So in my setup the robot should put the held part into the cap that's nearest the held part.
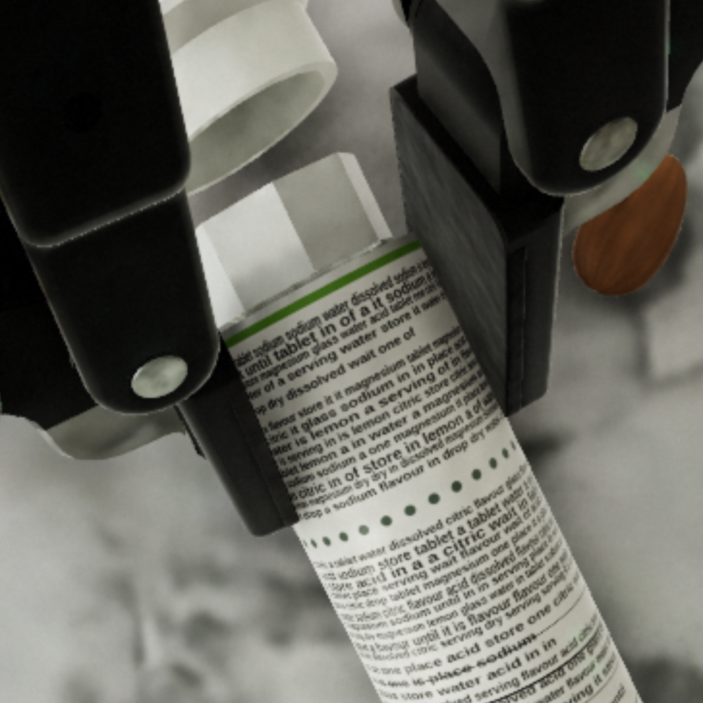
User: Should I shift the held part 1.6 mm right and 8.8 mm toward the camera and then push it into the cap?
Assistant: Not yet. That move goes the wrong way. Tilt the held part's back end 5° right and 4° toward the camera, pivoting on its leading end. Shift the held part 1.6 mm right and 8.8 mm away from the camera. Then slide it straight in.
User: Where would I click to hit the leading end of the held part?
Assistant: (263,200)
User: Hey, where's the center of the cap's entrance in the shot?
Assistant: (240,137)
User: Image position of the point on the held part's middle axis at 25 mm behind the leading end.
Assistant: (356,388)
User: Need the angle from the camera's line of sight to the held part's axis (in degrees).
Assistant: 83°
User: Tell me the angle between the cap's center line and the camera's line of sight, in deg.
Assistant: 76°
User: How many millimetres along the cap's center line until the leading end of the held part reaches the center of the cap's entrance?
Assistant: 10.0 mm
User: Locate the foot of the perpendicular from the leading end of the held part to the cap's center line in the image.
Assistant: (281,205)
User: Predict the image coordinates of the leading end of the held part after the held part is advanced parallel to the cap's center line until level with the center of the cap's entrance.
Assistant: (219,128)
